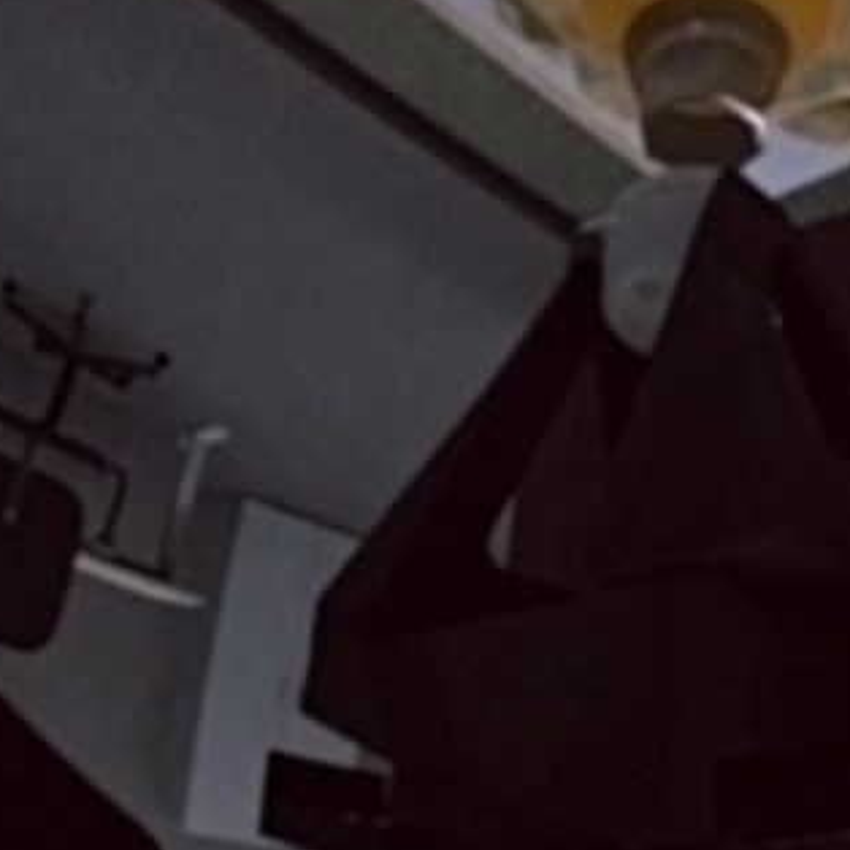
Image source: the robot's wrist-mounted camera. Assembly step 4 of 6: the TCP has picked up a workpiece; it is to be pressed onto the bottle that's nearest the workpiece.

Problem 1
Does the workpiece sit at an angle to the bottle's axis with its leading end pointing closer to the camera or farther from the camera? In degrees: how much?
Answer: 9 degrees farther
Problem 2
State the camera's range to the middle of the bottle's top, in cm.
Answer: 16.4 cm
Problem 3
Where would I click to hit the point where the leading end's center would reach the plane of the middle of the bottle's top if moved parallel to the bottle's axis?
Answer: x=700, y=139
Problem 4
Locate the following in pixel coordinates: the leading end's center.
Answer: x=696, y=229
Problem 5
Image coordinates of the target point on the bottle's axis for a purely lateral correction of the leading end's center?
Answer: x=698, y=229
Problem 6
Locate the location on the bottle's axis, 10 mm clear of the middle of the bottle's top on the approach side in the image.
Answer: x=700, y=179
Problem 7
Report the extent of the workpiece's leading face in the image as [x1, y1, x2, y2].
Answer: [609, 165, 783, 285]
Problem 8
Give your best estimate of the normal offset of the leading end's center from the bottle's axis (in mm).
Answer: 0
